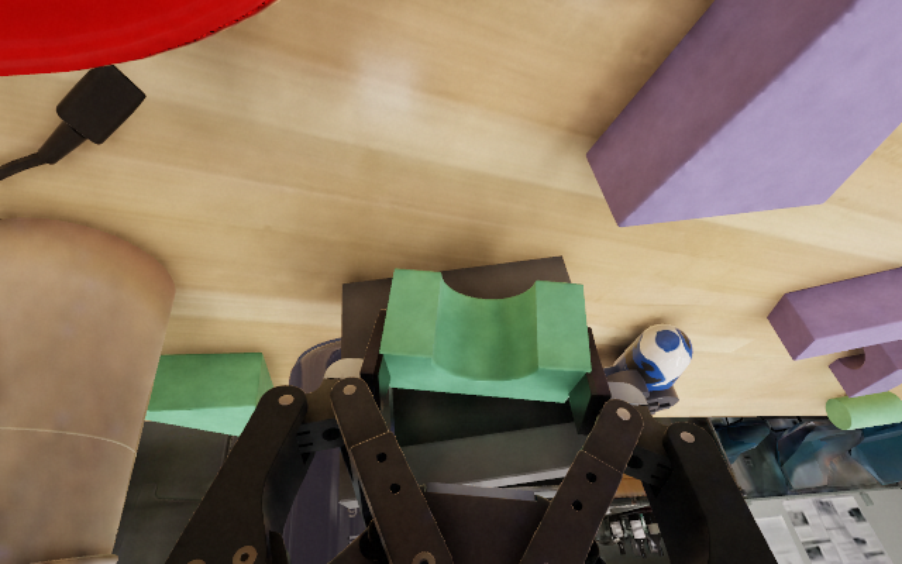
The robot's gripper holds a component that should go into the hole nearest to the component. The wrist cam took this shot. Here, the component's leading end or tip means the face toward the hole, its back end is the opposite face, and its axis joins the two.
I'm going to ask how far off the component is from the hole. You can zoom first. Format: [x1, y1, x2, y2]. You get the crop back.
[340, 200, 670, 530]
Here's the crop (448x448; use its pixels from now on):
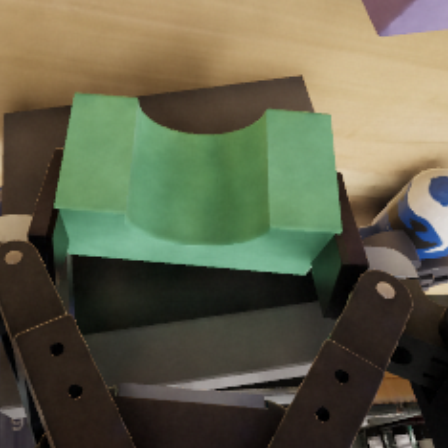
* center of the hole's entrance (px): [190, 252]
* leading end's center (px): [188, 209]
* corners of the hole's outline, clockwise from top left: [64, 209], [293, 178], [329, 299], [70, 336]
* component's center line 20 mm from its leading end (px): [194, 183]
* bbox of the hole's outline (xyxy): [64, 178, 329, 336]
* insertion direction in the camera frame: [0.04, 0.56, 0.83]
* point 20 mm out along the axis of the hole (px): [191, 227]
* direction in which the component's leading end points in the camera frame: [-0.03, 0.53, 0.85]
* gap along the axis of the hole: 6 mm
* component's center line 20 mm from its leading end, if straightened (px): [189, 180]
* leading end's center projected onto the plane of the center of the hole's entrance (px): [188, 216]
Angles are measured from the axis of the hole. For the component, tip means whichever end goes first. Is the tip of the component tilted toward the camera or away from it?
away
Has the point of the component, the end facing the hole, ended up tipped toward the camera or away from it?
Away from it
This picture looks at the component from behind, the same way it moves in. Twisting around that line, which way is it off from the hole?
Clockwise.
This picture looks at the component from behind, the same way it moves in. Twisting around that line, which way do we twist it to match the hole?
Counterclockwise.
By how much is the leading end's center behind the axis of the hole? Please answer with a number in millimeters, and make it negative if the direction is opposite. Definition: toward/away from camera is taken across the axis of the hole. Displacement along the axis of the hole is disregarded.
12
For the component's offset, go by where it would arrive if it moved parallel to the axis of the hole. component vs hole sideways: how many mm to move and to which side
1 mm, right
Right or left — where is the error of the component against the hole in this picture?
Left
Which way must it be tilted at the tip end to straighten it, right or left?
right
